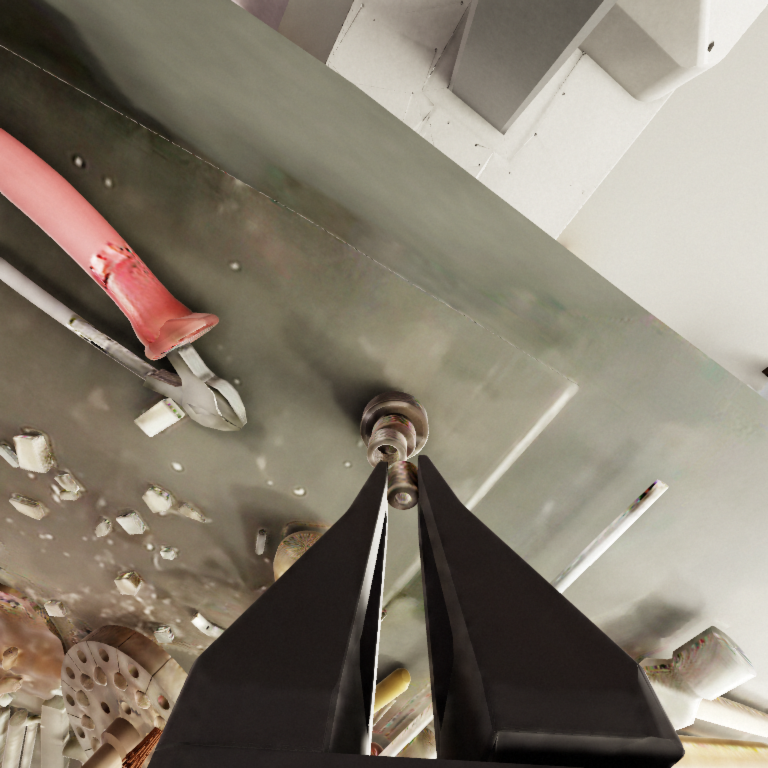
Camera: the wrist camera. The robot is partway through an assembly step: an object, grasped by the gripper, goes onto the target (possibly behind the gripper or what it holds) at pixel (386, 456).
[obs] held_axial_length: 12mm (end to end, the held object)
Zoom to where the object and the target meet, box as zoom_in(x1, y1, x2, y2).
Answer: zoom_in(360, 410, 490, 540)
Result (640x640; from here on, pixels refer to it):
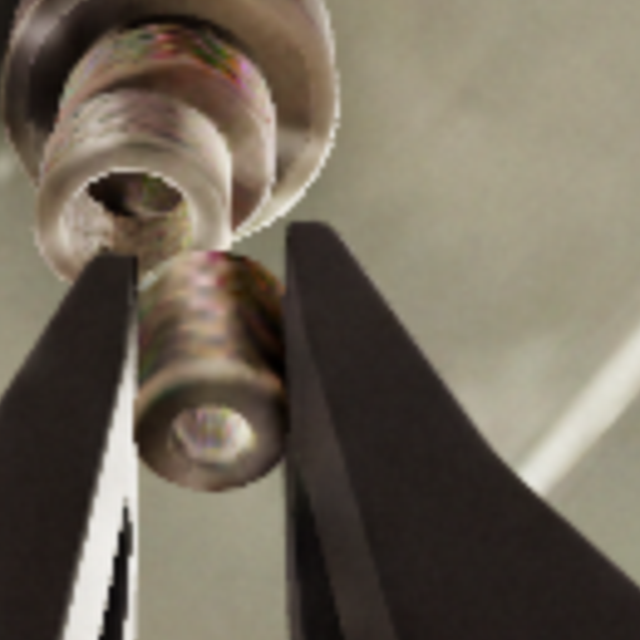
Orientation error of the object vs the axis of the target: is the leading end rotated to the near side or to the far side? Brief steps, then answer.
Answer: Leading end at (210, 303)
10 mm back along its center line: (212, 410)
If it were straight, that would be at (209, 396)
The difference has a component of 14.5 px to the far side
At about 12.23 px/mm, that's 14.5 / 12.23 = 1.2 mm
Its rear end leans asin(1.2 / 10) = 7° that way, so its leading end points to the near side
Final answer: near side
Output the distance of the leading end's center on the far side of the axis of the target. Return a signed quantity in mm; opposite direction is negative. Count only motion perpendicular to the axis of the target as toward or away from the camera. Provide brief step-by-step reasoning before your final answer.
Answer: Leading end at (210, 303), target at (132, 229)
Gap along the axis ≈ 12.3 mm
Pushed straight on, it lands at (211, 207)
Its miss has a component of 26.4 px to the near side
Scale that way ≈ 10.77 px/mm
Offset = 26.4 / 10.77 = 2.5 mm
Final answer: -2.5
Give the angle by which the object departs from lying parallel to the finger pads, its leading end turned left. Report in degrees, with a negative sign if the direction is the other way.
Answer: 0
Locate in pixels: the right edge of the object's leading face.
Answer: (290, 307)
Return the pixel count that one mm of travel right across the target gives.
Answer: 12.6
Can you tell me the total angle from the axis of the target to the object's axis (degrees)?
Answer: 7°
